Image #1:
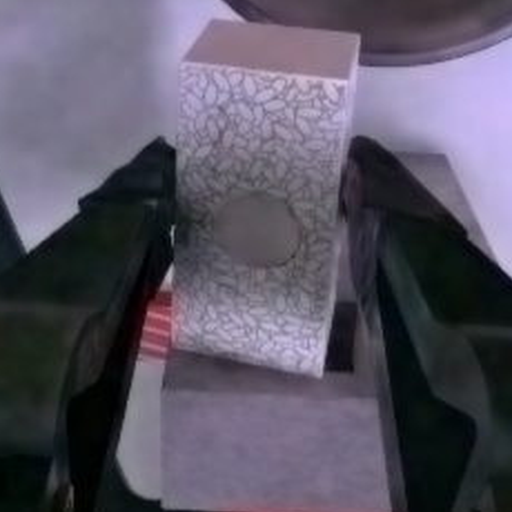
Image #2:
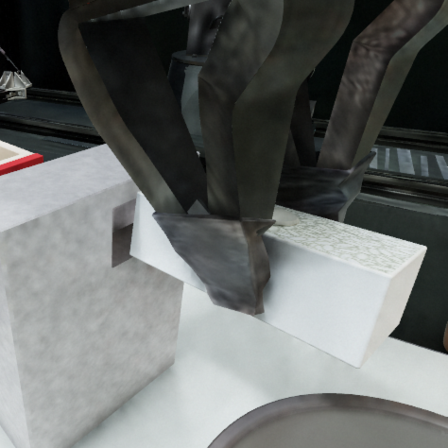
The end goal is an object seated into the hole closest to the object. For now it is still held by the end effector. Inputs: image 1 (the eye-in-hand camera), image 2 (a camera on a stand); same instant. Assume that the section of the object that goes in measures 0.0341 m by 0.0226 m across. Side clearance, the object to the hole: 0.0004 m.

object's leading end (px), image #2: (164, 217)
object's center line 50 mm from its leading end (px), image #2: (307, 269)
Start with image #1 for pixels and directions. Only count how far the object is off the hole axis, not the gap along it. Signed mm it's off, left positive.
7.5 mm
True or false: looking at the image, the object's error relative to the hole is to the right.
False
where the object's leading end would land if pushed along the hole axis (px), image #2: (162, 215)
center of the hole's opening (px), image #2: (148, 222)
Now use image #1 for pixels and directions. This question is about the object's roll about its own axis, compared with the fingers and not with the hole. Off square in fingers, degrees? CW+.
+11°
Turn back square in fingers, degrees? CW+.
-11°
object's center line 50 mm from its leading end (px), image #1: (261, 136)
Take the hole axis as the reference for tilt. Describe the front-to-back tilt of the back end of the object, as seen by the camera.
Leaning toward the camera
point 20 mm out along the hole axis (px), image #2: (194, 245)
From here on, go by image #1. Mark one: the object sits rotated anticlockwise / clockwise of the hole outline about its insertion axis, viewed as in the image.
clockwise
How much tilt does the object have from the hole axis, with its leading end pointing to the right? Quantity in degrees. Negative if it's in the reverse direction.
0
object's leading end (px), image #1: (255, 325)
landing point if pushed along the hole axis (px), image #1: (254, 330)
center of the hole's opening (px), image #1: (287, 332)
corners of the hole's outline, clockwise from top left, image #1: (214, 295), (357, 302), (370, 373), (208, 366)
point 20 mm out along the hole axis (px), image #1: (291, 256)
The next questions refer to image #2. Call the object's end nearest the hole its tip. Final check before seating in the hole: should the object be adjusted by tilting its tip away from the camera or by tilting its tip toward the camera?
It should be adjusted by tilting its tip 3° toward the camera.
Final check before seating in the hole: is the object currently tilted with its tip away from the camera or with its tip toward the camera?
It is tilted with its tip 3° away from the camera.
